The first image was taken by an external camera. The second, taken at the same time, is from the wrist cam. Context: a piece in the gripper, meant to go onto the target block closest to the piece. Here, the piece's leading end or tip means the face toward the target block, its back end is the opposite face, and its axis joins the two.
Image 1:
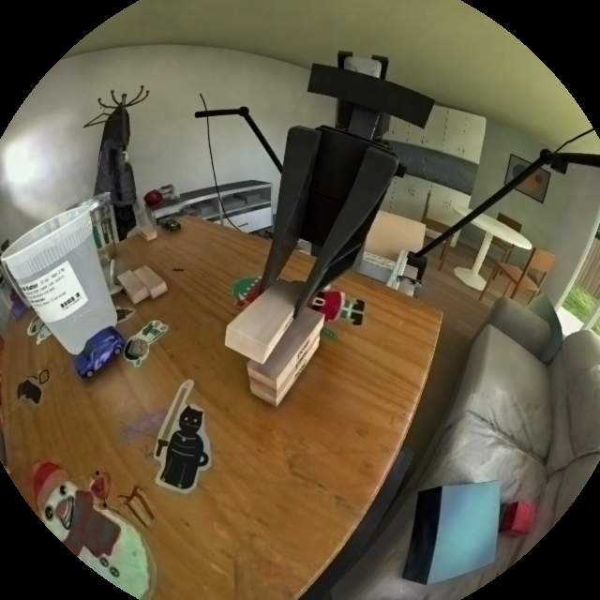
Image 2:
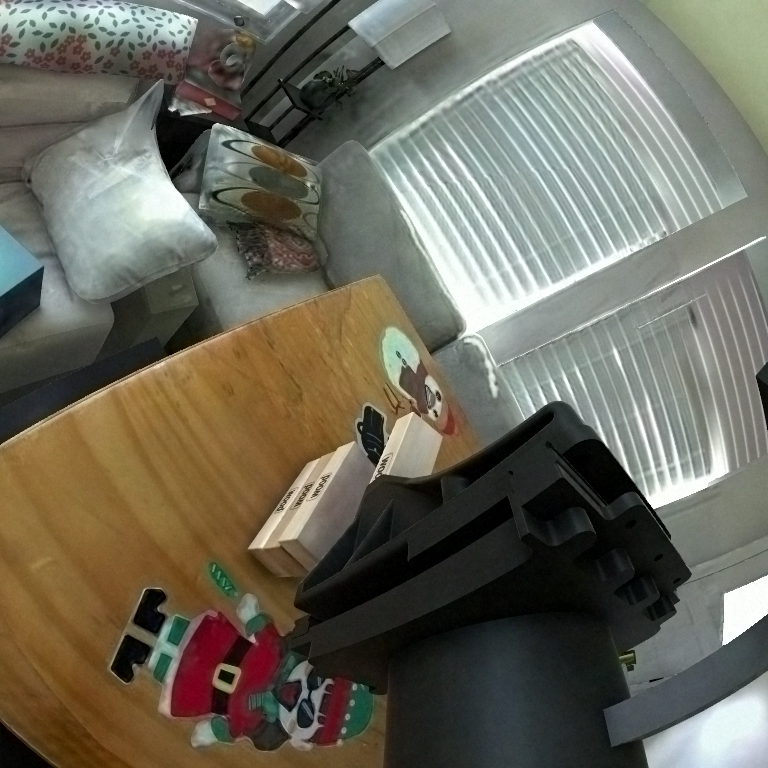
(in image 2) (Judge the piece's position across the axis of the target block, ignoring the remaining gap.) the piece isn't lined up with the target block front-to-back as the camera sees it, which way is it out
back, away from the camera

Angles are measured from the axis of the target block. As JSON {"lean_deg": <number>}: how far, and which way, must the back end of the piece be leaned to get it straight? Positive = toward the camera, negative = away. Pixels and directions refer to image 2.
{"lean_deg": -16}

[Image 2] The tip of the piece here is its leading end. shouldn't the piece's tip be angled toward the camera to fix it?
yes

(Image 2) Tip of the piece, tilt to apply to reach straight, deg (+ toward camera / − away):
16°

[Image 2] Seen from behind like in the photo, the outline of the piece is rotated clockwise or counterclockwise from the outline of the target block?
counterclockwise

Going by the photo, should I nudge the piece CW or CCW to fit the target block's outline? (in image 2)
Nudge it 10° CW.
